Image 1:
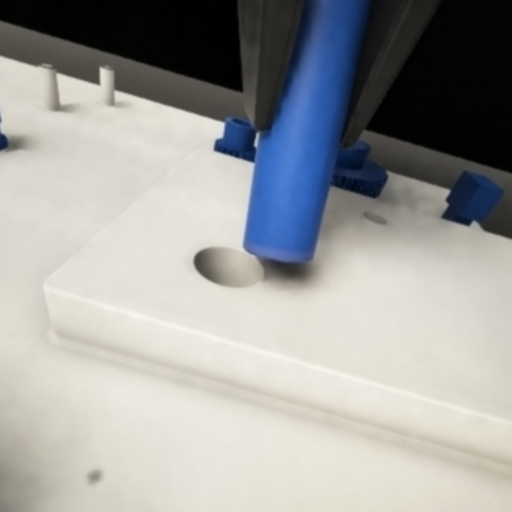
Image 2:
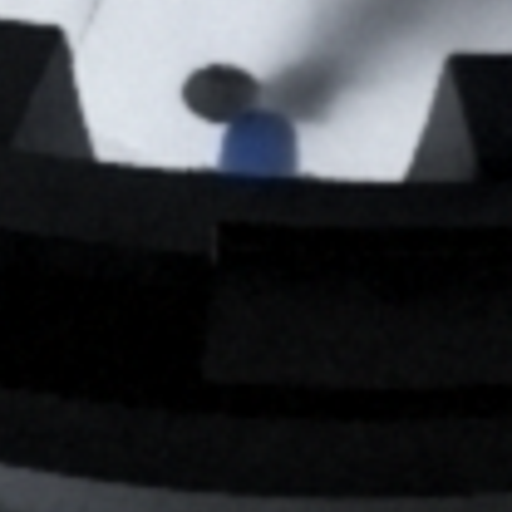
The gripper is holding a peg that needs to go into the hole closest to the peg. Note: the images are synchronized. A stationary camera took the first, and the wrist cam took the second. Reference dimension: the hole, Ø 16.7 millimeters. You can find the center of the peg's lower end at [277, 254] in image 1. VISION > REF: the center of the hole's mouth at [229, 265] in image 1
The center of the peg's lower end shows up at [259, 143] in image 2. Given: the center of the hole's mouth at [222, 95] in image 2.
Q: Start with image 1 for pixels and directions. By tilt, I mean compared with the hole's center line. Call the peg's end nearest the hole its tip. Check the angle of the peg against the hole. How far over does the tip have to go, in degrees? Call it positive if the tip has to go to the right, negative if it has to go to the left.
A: -6°
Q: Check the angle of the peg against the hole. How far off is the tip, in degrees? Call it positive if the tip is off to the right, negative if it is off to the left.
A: +6°
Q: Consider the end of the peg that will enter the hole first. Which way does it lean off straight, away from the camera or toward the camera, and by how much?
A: Toward the camera, 19°
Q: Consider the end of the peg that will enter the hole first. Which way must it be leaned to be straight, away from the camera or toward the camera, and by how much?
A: Away from the camera, 19°
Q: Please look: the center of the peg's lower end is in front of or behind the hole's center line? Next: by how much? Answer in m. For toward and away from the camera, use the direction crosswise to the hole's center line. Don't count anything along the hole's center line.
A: in front, 0.0027 m
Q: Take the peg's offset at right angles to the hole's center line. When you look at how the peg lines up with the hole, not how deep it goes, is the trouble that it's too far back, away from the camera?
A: No
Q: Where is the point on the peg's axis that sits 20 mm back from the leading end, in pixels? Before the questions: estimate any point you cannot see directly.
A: [295, 155]
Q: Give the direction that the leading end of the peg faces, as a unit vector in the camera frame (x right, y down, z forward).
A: [-0.15, 0.92, 0.36]
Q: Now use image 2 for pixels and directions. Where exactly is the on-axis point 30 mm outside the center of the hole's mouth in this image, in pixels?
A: [207, 197]
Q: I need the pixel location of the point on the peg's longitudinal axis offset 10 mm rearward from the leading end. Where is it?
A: [258, 163]
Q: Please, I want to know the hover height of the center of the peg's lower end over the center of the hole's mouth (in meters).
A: 0.0079 m
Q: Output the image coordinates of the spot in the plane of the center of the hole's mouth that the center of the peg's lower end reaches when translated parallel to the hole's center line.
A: [262, 119]
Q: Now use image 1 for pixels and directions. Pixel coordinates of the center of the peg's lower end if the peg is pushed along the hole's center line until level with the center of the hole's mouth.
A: [268, 282]
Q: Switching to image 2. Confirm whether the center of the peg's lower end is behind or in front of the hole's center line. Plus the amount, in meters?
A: behind, 0.0055 m
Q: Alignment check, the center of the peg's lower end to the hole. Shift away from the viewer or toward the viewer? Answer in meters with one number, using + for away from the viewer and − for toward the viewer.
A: -0.0055
